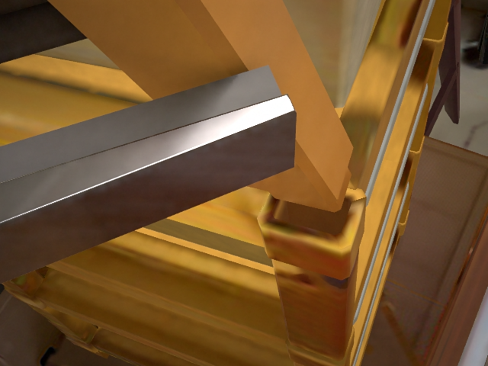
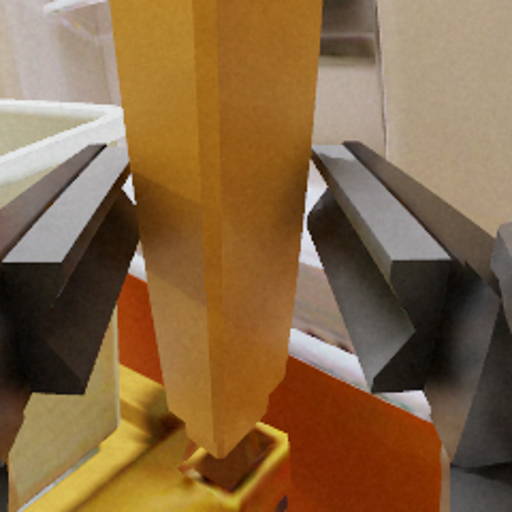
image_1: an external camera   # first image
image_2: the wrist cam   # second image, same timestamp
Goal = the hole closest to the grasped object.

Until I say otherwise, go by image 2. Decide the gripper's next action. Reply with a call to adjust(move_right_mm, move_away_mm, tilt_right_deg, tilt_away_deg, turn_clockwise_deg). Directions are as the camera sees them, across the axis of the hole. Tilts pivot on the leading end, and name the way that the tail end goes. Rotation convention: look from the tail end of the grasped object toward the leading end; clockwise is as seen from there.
adjust(-0.1, -0.4, -5, 17, -1)
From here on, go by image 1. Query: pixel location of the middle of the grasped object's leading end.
[310, 183]
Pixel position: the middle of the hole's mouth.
[311, 207]
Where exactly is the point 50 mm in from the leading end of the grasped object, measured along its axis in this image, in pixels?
[264, 122]
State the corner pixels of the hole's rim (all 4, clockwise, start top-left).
[285, 180], [353, 197], [340, 237], [269, 217]
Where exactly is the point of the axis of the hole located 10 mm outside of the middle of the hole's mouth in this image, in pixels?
[310, 193]
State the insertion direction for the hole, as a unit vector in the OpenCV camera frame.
[0.14, 0.54, 0.83]
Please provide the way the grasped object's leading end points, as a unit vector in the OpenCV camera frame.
[0.35, 0.34, 0.87]
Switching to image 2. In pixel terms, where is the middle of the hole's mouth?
[233, 453]
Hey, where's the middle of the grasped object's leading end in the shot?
[227, 421]
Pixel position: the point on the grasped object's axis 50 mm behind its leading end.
[226, 326]
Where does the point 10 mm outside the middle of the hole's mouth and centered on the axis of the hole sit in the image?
[229, 434]
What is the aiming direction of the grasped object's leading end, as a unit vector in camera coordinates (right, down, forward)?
[0.02, 0.74, 0.67]
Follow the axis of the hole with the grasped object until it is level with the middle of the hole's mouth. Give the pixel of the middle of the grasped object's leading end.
[233, 453]
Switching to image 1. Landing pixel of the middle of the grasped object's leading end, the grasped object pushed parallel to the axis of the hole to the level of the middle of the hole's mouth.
[312, 207]
